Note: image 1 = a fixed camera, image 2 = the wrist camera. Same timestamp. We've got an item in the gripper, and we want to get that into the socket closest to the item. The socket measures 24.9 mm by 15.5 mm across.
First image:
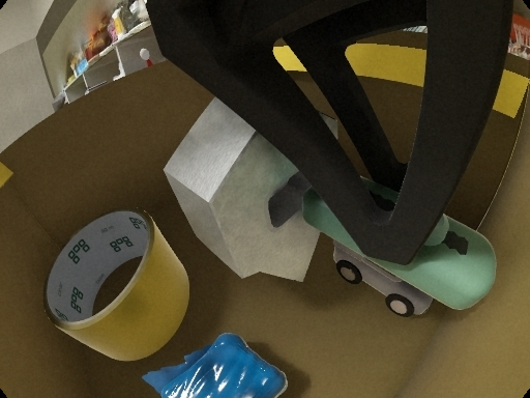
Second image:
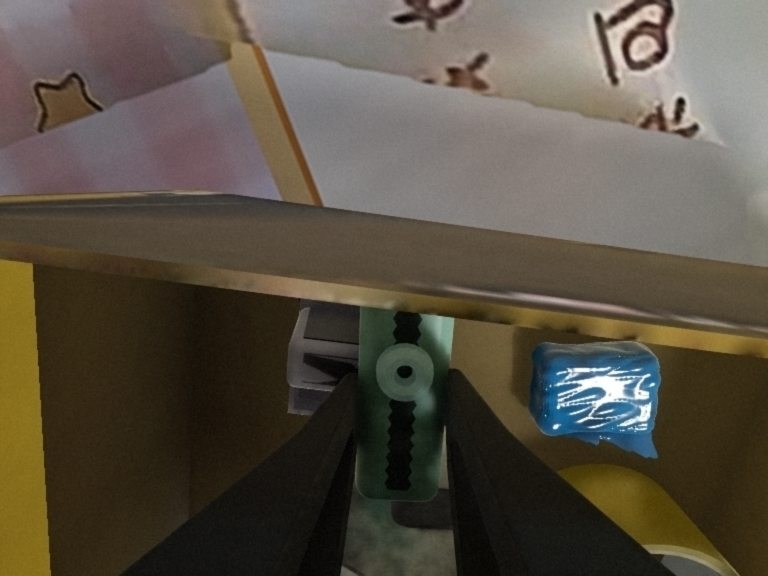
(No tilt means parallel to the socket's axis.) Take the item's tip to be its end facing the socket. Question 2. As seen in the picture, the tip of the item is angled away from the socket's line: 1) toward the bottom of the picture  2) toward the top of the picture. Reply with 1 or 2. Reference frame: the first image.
2
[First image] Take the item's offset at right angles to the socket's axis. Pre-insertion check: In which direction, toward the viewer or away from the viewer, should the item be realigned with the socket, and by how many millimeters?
Toward the viewer, 12 mm
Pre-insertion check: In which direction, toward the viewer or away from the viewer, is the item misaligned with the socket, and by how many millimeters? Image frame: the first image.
Away from the viewer, 12 mm
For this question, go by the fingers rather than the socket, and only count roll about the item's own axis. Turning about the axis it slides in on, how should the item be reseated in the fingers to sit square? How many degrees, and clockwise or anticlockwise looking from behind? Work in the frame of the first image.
2 degrees clockwise
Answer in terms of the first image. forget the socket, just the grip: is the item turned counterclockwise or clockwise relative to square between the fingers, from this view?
counterclockwise
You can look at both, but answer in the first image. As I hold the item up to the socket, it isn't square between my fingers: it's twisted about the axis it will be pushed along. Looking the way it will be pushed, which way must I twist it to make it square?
Clockwise
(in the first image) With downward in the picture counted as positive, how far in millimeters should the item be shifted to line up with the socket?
+4 mm
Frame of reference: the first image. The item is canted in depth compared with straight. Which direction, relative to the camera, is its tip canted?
Toward the camera
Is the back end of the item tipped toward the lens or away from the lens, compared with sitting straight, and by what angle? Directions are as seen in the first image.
Away from the lens, 2°
